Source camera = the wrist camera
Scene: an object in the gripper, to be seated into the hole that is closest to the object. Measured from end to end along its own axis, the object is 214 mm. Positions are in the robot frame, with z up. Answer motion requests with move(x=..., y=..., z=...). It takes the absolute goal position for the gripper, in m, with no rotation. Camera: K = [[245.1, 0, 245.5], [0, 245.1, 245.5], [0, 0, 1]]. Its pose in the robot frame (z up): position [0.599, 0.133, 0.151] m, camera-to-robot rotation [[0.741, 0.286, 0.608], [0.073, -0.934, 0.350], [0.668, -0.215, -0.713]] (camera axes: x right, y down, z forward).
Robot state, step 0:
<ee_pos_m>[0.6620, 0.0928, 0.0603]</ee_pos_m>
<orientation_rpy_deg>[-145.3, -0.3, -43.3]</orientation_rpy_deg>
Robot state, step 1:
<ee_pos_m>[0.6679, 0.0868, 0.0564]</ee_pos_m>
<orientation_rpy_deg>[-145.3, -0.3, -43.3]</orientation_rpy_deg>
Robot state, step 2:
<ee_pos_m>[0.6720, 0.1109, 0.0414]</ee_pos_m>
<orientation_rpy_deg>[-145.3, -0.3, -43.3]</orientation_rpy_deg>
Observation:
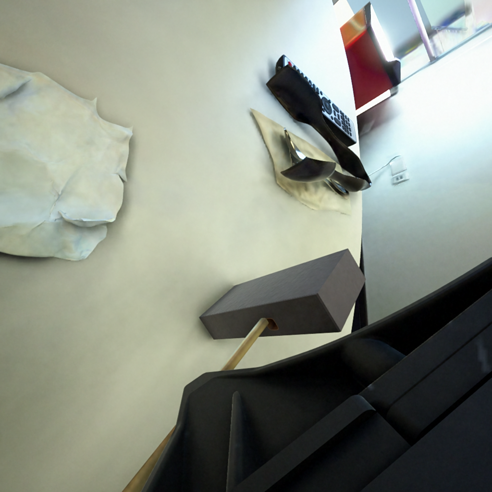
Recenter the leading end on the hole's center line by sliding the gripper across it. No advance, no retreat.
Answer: move(x=0.6741, y=0.1087, z=0.0438)

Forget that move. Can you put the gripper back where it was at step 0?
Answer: move(x=0.6620, y=0.0928, z=0.0603)

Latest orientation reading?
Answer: [-145.3, -0.3, -43.3]
